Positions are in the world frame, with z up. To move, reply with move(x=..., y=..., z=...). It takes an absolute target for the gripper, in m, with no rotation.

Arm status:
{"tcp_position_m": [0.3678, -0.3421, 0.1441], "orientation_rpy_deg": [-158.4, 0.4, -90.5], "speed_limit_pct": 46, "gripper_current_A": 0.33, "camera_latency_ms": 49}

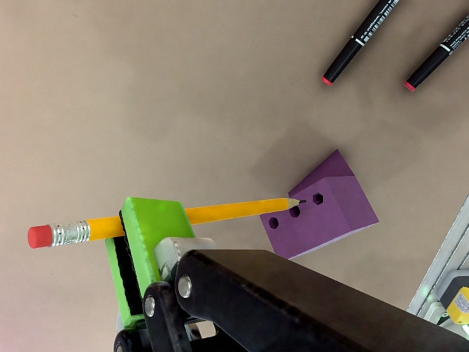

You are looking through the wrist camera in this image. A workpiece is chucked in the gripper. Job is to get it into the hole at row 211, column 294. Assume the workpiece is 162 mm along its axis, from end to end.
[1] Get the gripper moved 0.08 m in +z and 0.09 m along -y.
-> move(x=0.3678, y=-0.4321, z=0.2241)
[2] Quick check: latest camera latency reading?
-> 49 ms
